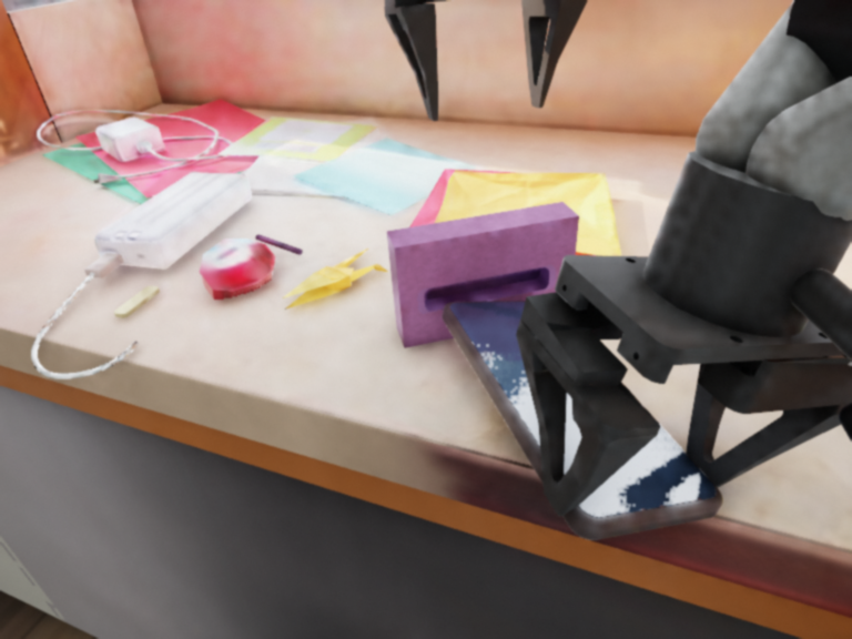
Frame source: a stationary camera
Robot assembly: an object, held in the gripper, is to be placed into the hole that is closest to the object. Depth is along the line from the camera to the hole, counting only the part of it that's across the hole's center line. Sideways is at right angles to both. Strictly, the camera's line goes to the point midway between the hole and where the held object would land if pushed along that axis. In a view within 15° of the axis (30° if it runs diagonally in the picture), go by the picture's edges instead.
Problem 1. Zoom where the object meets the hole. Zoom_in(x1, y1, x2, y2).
zoom_in(290, 200, 710, 620)
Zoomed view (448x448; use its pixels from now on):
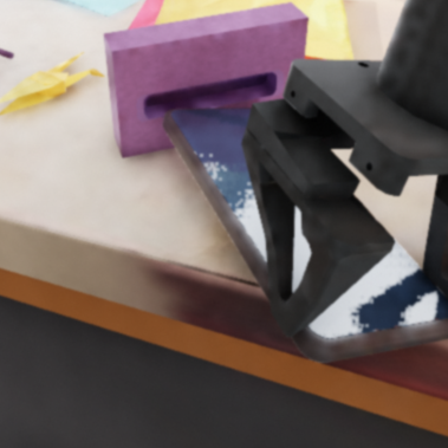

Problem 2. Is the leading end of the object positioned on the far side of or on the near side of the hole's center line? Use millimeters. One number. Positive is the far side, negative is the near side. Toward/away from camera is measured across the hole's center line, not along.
10.5

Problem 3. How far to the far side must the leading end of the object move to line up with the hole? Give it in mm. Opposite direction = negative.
-10.5

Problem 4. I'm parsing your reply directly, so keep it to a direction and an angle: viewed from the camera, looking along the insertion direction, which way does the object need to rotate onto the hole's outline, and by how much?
counterclockwise 14°

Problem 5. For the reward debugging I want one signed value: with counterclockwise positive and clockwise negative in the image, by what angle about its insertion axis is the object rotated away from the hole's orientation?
-14°

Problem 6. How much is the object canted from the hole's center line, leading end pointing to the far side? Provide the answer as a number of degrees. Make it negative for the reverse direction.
-3

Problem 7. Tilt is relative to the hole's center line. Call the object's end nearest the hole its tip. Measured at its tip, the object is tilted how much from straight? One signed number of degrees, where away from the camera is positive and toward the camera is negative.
-3°

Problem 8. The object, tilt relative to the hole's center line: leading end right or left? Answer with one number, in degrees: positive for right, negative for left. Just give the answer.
-3

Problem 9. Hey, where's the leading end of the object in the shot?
(218, 113)

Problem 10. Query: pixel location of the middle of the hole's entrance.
(211, 95)

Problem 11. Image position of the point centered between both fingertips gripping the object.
(360, 313)

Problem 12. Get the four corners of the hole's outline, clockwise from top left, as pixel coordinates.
(143, 96), (277, 71), (275, 94), (144, 120)

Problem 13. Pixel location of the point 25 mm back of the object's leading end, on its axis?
(236, 136)

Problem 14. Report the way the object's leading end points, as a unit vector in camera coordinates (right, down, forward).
[-0.32, -0.55, 0.77]

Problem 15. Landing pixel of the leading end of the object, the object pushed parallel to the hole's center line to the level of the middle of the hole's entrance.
(215, 109)
